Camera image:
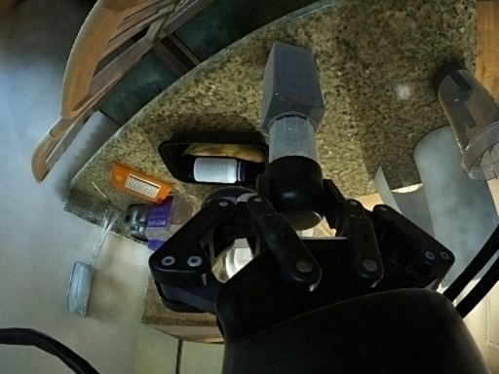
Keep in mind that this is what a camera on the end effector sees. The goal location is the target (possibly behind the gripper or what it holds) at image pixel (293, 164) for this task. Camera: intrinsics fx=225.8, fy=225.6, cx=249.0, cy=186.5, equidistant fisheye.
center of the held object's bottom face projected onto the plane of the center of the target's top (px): (293, 164)

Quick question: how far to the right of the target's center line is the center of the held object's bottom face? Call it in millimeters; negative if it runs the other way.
0
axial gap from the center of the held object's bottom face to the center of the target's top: 10 mm

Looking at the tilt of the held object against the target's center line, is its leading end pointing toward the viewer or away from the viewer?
away

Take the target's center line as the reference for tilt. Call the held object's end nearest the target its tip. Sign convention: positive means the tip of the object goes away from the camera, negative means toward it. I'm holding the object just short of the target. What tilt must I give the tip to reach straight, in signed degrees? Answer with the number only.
-4
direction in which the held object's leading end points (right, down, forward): [0.08, -0.84, 0.54]
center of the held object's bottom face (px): (293, 174)
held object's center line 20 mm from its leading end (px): (293, 196)
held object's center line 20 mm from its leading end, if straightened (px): (293, 196)

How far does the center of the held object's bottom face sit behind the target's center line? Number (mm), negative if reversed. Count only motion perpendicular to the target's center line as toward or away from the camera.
0
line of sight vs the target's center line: 55°
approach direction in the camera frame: [0.09, -0.87, 0.48]
